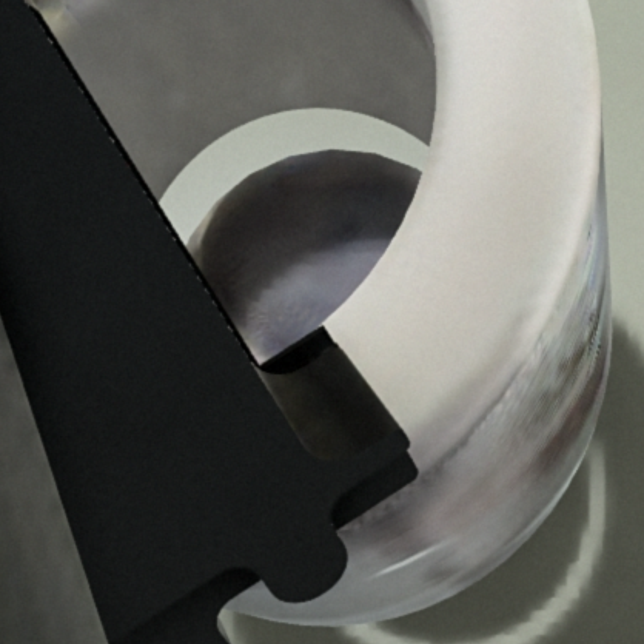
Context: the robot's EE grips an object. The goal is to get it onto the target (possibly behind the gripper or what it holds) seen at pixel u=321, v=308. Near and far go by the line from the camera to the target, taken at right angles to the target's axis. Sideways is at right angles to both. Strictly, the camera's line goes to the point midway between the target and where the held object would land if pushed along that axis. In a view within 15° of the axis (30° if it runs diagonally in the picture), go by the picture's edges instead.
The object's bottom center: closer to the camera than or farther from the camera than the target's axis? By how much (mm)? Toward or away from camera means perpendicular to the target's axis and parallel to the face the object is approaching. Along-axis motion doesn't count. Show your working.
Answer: Bottom at [311, 295], target at [321, 308]
Gap along the axis ≈ 3.4 mm
Pushed straight on, it lands at [314, 300]
Its miss has a component of 10.0 px farther from the camera
Scale that way ≈ 4.83 px/mm
Offset = 10.0 / 4.83 = 2.1 mm
So: 2.1 mm farther

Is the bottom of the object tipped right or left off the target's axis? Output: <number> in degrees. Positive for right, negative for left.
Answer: 1

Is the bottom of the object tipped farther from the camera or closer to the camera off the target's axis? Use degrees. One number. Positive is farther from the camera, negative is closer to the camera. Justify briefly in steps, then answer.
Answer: Bottom at [311, 295]
50 mm back along its center line: [254, 210]
If it were straight, that would be at [256, 204]
The difference has a component of 3.5 px closer to the camera
At about 5.62 px/mm, that's 3.5 / 5.62 = 0.6 mm
Its back end leans asin(0.6 / 50) = 1° that way, so its bottom points farther from the camera
So: 1

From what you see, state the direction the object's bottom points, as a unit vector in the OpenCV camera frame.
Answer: [0.25, 0.38, 0.89]
